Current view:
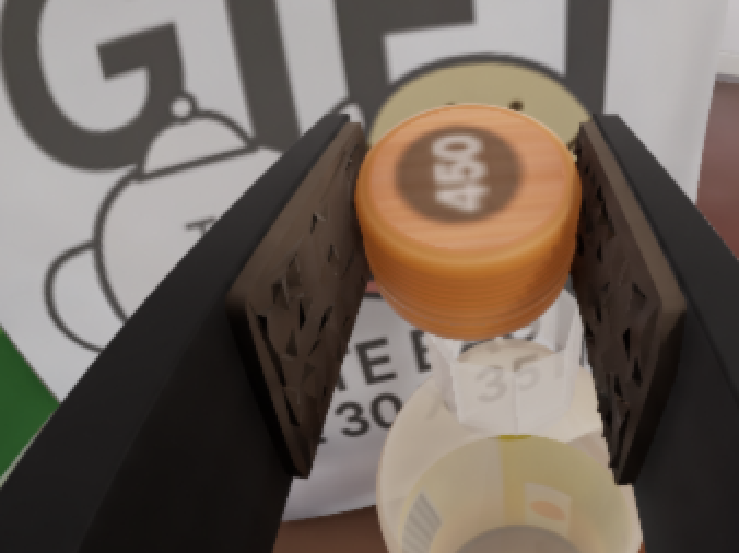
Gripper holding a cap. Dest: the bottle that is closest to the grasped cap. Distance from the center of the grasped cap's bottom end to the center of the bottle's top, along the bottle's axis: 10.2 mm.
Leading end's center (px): [470, 251]
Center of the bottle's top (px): [504, 317]
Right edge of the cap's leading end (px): [569, 246]
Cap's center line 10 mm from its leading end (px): [469, 212]
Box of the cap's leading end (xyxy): [372, 178, 569, 342]
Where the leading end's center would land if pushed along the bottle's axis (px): [475, 299]
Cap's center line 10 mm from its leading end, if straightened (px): [466, 198]

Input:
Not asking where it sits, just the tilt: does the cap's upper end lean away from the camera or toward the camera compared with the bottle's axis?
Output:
Toward

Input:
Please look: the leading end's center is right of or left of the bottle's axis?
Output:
Left

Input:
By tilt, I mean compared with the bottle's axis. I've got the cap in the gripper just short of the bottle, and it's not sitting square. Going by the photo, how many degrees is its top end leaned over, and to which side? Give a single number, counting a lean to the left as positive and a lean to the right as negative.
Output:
-2.0°

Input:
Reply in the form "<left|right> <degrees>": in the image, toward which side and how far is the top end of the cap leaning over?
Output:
right 2.0

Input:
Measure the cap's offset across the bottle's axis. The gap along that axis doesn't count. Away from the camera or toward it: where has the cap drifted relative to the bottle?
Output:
Away from it

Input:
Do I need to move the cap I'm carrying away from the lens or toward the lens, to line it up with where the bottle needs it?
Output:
I need to move it toward the lens.
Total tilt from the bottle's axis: 18.5°
